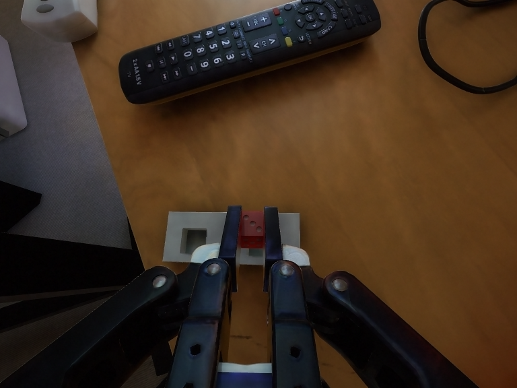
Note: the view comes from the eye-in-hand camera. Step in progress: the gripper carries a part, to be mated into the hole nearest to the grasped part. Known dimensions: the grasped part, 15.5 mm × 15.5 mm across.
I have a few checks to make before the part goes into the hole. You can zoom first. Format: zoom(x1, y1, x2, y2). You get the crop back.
zoom(200, 180, 300, 280)
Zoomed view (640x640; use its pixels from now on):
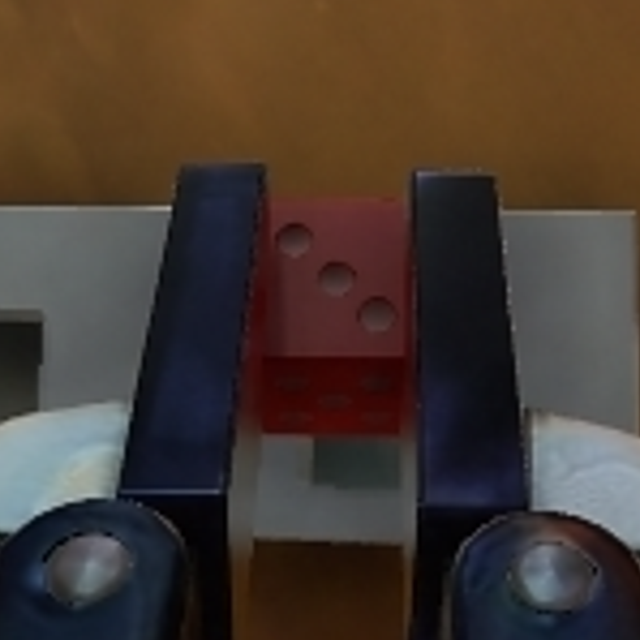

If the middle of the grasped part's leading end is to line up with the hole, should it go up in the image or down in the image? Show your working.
Leading end at [337, 357], hole at [384, 401]
Gap along the axis ≈ 20.2 mm
Pushed straight in, it lands at [365, 380]
Its miss has a component of 20.9 px up in the image
Scale that way ≈ 10.0 px/mm
Offset = 20.9 / 10.0 = 2.1 mm
Answer: Down

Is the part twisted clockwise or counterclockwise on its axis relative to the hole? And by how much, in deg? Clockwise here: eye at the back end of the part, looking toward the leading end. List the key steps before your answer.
Across its leading end, its midline runs from [251, 357] to [423, 358]
Matched to the hole, that would run from [251, 353] to [423, 362]
So it's rolled about 3° counterclockwise
Answer: Counterclockwise, 3°

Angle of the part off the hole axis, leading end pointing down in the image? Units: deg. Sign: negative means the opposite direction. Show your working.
Leading end at [337, 357]
10 mm back along its center line: [336, 306]
If it were straight, that would be at [320, 344]
The difference has a component of 38.0 px up in the image
At about 11.87 px/mm, that's 38.0 / 11.87 = 3.2 mm
Its back end leans asin(3.2 / 10) = 19° that way, so its leading end points down in the image
Answer: 19

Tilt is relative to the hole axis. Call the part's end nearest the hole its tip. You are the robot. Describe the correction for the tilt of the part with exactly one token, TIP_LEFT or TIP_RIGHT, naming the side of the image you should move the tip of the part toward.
TIP_RIGHT

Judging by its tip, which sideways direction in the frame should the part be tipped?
Right
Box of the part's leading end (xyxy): [247, 280, 425, 439]
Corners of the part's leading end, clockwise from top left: [254, 280], [422, 281], [425, 439], [247, 438]
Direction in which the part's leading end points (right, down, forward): [-0.01, 0.57, 0.82]
